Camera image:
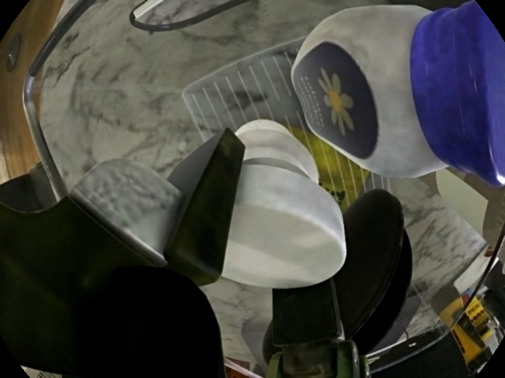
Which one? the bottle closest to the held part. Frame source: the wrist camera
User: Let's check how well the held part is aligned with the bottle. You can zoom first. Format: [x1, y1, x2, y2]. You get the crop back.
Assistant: [160, 100, 420, 360]
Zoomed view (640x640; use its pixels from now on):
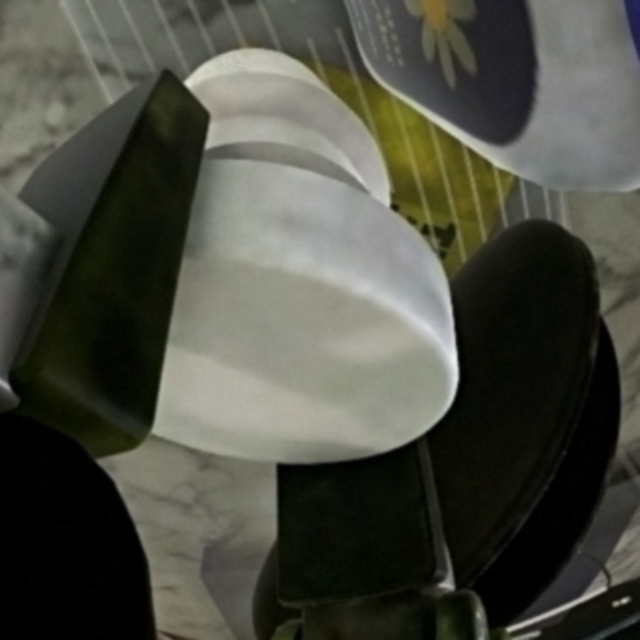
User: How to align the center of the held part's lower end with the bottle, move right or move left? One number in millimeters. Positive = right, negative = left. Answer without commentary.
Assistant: 0.2
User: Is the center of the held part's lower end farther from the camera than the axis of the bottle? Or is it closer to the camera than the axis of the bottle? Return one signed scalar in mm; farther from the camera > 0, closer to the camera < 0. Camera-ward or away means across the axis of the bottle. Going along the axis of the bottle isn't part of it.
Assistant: -1.9
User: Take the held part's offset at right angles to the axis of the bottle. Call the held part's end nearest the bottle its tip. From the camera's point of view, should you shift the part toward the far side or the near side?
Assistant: The far side
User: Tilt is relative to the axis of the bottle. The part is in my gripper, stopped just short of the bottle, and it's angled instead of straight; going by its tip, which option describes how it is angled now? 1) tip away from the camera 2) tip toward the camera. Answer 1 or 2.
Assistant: 2
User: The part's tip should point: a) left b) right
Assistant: a
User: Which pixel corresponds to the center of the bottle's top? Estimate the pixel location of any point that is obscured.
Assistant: (256, 280)
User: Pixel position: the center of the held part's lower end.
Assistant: (254, 312)
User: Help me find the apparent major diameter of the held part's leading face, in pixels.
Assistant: 380
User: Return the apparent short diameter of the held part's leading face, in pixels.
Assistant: 233
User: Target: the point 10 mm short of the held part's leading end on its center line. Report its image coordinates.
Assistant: (239, 384)
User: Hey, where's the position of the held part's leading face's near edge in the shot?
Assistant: (236, 156)
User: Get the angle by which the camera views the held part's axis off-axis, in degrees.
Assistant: 55
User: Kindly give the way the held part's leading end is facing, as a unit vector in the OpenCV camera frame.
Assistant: [0.20, -0.69, 0.70]
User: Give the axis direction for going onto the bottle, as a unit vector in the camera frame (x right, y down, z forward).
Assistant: [0.05, -0.40, 0.91]
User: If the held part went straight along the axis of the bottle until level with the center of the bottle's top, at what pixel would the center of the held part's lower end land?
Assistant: (254, 268)
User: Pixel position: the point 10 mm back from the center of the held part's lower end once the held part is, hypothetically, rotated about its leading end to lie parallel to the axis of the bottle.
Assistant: (254, 365)
